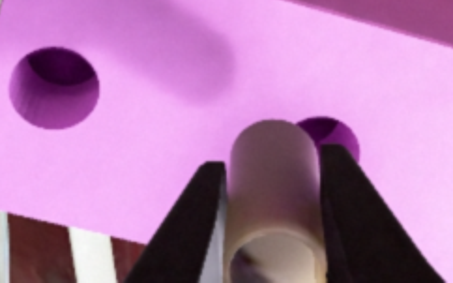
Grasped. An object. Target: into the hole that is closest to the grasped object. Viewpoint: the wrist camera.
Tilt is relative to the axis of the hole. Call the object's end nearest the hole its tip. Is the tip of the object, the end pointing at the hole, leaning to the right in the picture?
Yes

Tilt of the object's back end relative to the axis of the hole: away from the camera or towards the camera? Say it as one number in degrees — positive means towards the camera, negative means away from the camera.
+2

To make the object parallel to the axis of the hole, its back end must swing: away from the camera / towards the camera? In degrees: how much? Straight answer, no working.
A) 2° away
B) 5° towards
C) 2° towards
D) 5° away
A

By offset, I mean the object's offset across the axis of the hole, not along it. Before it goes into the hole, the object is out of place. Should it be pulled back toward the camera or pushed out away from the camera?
Pushed out

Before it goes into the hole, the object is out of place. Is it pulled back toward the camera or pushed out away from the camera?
Pulled back
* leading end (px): [273, 158]
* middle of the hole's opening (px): [317, 155]
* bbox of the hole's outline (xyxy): [275, 116, 360, 194]
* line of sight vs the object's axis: 30°

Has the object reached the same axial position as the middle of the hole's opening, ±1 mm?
no
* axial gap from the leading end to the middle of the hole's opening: 13.4 mm
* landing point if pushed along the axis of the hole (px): [264, 116]
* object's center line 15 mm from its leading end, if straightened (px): [286, 217]
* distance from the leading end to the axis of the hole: 11.9 mm
